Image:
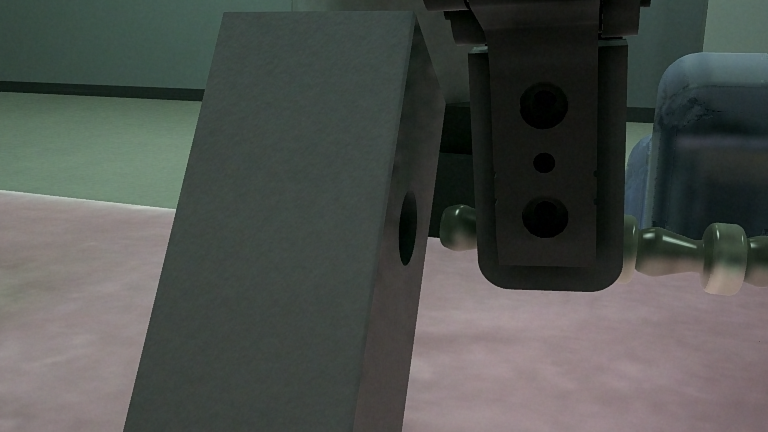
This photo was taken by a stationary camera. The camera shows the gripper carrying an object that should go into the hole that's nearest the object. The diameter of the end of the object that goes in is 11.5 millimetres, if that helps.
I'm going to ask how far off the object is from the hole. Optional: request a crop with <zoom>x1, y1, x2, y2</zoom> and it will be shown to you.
<zoom>270, 0, 680, 410</zoom>
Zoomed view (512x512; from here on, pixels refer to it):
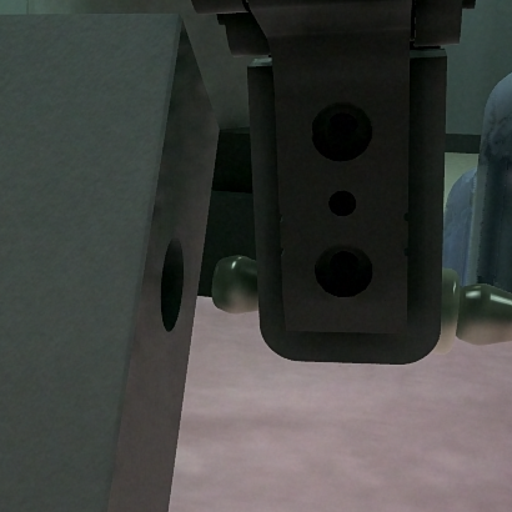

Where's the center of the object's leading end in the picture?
(214, 282)

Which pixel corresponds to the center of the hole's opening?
(172, 284)

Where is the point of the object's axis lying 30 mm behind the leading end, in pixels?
(437, 305)

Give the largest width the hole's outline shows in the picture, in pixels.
95 px

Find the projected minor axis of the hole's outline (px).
22 px

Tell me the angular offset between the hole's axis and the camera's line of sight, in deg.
77°

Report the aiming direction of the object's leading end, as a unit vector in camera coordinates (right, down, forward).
[-0.97, -0.10, 0.24]

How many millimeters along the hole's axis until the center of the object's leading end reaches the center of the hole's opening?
6 mm

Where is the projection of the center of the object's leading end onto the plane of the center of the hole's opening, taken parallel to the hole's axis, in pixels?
(175, 279)

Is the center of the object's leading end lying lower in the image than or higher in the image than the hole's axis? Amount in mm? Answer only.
higher, 1 mm

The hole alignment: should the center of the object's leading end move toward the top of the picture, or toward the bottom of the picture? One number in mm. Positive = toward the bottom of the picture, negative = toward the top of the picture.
1

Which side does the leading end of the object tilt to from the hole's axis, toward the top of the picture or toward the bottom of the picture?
up

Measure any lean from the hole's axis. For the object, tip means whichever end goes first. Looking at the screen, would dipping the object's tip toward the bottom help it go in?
Yes

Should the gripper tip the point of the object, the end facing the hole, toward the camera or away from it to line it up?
Away from it

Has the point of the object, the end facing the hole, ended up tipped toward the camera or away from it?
Toward the camera
